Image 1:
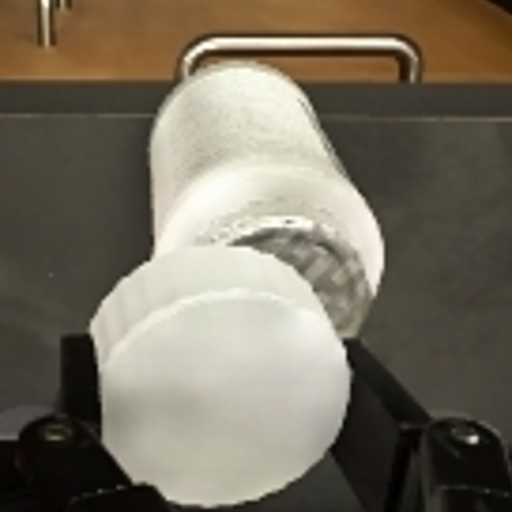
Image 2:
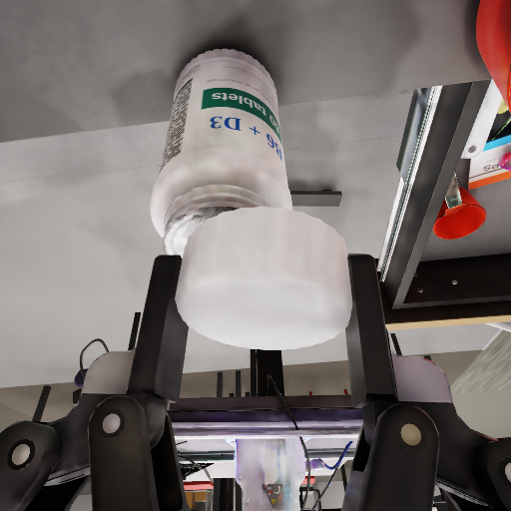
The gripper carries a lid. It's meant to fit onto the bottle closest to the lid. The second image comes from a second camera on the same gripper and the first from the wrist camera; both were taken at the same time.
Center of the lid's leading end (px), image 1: [205, 355]
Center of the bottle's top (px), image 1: [275, 306]
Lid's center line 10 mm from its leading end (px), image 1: [213, 382]
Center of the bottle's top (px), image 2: [221, 249]
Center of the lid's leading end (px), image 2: [266, 262]
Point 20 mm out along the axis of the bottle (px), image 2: [219, 298]
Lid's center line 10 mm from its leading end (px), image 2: [264, 290]
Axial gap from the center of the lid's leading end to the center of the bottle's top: 11.8 mm
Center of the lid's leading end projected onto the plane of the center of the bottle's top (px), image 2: [264, 234]
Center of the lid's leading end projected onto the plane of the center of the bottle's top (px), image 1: [201, 325]
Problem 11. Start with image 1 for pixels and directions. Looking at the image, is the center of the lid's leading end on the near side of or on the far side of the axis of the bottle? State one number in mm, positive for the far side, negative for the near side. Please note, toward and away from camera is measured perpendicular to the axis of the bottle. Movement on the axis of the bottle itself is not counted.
+1.3
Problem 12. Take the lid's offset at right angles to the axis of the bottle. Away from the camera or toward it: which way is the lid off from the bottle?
away
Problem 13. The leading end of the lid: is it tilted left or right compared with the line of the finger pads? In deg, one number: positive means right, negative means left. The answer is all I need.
-1
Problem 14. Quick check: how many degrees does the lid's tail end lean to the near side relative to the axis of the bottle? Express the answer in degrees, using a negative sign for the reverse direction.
+1
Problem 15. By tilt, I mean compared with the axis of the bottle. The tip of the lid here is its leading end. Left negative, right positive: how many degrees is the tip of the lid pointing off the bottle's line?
-6°
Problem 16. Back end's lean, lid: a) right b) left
a
